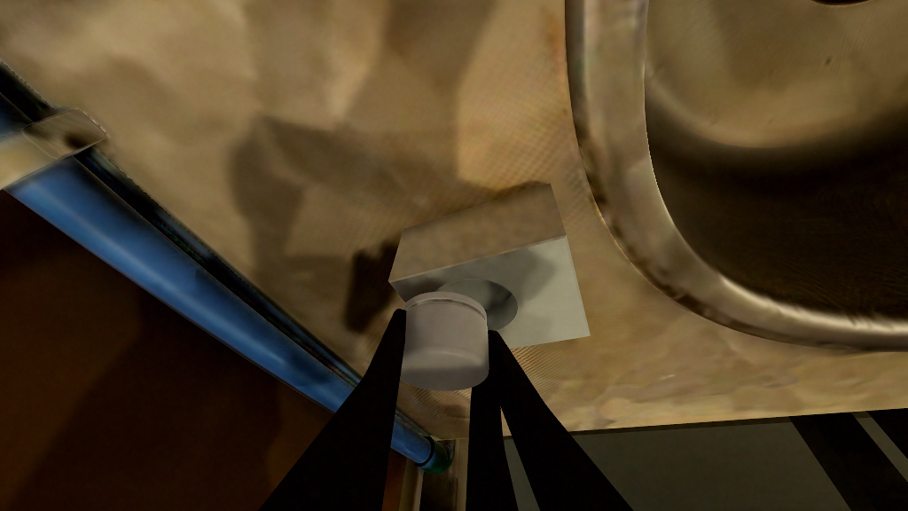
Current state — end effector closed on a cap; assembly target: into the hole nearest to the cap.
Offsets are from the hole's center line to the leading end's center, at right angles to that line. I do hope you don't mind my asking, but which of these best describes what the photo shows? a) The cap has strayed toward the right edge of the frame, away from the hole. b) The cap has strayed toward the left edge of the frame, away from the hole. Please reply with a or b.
b

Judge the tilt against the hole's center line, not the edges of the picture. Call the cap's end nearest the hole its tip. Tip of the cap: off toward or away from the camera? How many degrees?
Toward, 5°

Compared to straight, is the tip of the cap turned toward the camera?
Yes

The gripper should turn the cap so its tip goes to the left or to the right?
So the tip goes to the right.

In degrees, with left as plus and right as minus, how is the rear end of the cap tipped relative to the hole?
-2°

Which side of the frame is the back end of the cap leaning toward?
Right

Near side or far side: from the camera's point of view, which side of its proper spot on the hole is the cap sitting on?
Near side
